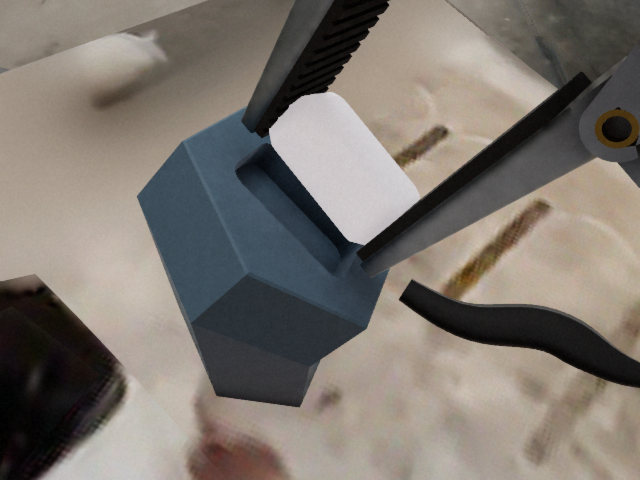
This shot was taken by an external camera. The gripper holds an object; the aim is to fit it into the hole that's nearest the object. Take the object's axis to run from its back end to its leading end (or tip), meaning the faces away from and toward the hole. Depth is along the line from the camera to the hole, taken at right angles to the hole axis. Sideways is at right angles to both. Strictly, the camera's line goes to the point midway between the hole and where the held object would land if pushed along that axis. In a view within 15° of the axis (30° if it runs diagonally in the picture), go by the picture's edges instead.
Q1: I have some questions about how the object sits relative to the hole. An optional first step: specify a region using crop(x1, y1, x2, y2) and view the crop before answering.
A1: crop(160, 120, 410, 370)
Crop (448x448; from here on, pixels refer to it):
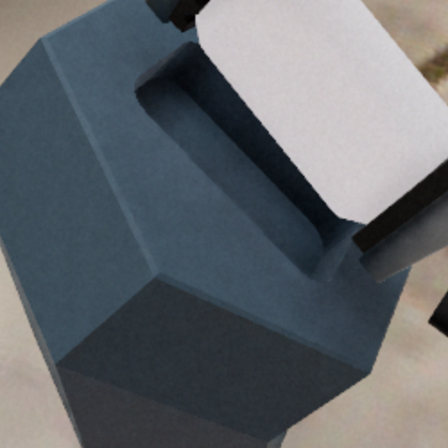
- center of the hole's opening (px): [256, 156]
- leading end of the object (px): [297, 116]
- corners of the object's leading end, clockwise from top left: [182, 32], [256, 16], [398, 191], [343, 233]
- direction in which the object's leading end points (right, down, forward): [-0.65, 0.56, 0.52]
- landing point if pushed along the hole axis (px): [248, 160]

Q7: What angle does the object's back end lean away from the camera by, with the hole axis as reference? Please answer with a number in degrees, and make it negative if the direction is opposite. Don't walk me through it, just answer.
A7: 0

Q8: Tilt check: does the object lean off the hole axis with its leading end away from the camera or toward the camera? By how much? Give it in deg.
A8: 0°

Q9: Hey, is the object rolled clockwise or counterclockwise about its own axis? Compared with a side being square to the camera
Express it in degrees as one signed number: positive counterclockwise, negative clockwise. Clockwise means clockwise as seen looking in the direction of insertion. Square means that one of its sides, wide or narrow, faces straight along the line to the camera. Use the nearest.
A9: -9

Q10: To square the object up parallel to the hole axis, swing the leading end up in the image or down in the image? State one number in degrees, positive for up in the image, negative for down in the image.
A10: 1

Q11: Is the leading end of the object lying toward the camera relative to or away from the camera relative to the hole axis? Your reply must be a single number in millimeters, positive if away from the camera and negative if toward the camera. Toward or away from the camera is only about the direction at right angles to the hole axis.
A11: -2.8

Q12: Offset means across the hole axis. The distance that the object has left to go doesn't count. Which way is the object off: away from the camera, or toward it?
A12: toward

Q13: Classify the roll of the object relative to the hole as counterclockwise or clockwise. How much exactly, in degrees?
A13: 12° clockwise

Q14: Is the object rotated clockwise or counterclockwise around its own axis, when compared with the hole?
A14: clockwise

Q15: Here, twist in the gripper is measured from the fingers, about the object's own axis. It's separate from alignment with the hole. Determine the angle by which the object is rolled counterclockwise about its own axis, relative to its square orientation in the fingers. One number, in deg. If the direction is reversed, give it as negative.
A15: -1
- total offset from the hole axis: 2.8 mm
